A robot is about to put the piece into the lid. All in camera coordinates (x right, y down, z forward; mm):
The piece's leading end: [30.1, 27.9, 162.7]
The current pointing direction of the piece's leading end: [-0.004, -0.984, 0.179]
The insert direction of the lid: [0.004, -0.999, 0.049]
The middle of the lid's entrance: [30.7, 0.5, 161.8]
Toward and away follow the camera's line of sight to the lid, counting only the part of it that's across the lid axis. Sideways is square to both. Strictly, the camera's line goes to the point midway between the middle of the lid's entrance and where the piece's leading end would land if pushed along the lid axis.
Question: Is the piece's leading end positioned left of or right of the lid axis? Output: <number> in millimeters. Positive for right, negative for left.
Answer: -1
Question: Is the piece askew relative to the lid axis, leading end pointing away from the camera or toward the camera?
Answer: away
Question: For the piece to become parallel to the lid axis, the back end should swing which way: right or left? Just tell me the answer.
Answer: left
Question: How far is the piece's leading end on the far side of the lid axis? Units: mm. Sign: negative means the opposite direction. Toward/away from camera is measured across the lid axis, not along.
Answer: 2
